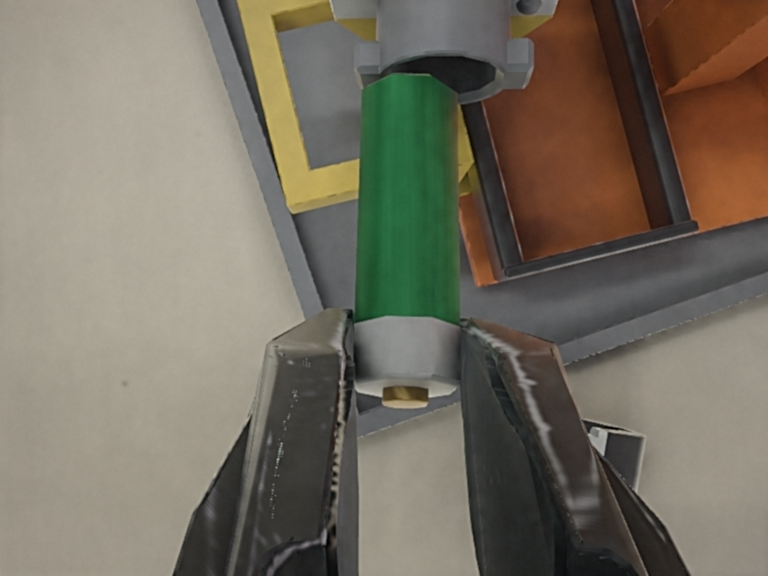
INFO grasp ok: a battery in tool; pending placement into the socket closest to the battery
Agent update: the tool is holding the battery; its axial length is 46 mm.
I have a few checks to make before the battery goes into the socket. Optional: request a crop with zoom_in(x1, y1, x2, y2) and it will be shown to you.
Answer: zoom_in(240, 0, 700, 460)
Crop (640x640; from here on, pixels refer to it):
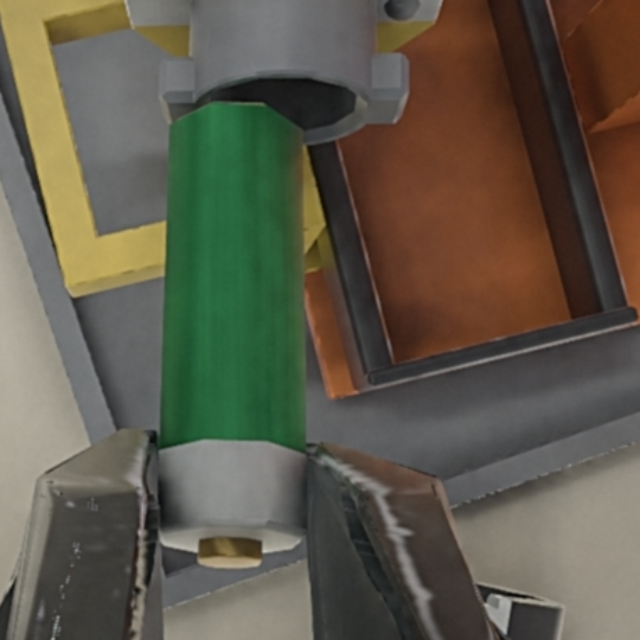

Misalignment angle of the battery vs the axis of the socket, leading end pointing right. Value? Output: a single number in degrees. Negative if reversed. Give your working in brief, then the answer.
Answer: Leading end at (234, 135)
30 mm back along its center line: (231, 401)
If it were straight, that would be at (231, 412)
The difference has a component of 0.8 px right
At about 9.9 px/mm, that's 0.8 / 9.9 = 0.1 mm
Its back end leans asin(0.1 / 30) = 0° that way
Answer: 0

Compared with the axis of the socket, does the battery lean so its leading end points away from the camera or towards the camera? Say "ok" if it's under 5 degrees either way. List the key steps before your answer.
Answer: If it were straight, the battery would be seen about 68° from end-on
It's seen about 58° from end-on
Its back end leans 68 - 58 = 10° towards the camera, so its leading end points away from the camera
Answer: Away

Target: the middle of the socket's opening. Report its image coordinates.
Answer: (281, 113)

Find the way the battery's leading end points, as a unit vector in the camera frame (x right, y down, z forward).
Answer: [0.02, -0.95, 0.31]

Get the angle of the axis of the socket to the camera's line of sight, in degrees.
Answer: 67

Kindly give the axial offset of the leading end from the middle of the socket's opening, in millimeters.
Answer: 2.2

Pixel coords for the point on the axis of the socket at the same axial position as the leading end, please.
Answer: (281, 133)

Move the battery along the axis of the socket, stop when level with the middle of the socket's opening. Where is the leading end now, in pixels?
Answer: (234, 115)
